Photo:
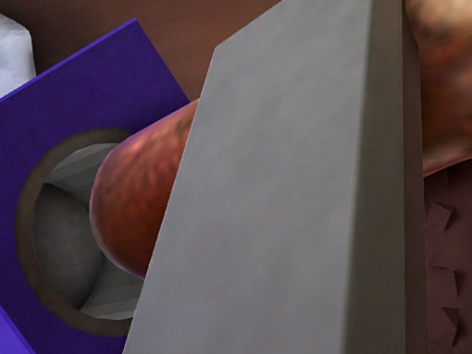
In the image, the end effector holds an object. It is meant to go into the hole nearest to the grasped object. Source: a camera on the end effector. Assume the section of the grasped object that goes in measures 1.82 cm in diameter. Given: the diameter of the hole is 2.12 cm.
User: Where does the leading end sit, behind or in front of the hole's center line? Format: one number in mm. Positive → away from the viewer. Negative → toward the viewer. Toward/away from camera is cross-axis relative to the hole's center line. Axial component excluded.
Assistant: +0.9
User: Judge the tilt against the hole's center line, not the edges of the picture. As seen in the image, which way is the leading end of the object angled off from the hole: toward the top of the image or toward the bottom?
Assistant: bottom
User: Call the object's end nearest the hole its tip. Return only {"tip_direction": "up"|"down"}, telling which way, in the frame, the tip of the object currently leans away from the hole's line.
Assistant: {"tip_direction": "down"}
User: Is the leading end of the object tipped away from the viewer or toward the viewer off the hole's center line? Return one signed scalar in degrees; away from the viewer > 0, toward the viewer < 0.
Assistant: -11.2
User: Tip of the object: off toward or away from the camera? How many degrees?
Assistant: Toward, 11.2°
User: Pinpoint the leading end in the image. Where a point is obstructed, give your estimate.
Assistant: [129, 223]
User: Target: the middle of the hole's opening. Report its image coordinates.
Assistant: [116, 229]
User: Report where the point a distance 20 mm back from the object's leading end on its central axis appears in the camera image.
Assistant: [243, 169]
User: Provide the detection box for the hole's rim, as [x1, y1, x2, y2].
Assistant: [30, 143, 192, 320]
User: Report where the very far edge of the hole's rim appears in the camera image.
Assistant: [188, 206]
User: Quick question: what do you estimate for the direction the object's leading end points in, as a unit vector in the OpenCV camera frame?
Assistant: [-0.76, 0.39, 0.53]
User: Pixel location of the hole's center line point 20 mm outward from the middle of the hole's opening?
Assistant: [208, 201]
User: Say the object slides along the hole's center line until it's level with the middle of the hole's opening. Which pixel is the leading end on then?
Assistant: [122, 225]
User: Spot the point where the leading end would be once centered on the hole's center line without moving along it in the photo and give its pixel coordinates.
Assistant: [123, 226]
